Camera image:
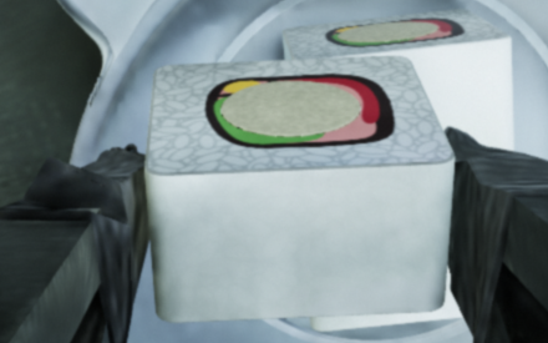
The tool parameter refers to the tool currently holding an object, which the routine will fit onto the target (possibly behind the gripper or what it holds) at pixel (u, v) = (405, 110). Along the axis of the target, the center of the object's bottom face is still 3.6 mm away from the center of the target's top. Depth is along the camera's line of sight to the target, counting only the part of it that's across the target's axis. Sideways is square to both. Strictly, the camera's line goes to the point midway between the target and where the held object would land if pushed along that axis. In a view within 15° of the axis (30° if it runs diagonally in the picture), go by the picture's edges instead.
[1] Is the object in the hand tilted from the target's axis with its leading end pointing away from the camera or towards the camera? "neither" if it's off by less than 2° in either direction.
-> Towards
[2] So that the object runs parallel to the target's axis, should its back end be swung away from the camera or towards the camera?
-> Towards
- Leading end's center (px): (278, 139)
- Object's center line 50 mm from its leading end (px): (304, 301)
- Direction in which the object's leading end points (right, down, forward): [-0.02, -0.46, 0.89]
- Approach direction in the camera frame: [-0.01, -0.31, 0.95]
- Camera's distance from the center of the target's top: 18.8 cm
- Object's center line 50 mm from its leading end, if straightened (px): (301, 241)
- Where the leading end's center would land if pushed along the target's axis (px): (276, 133)
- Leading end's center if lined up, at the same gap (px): (409, 115)
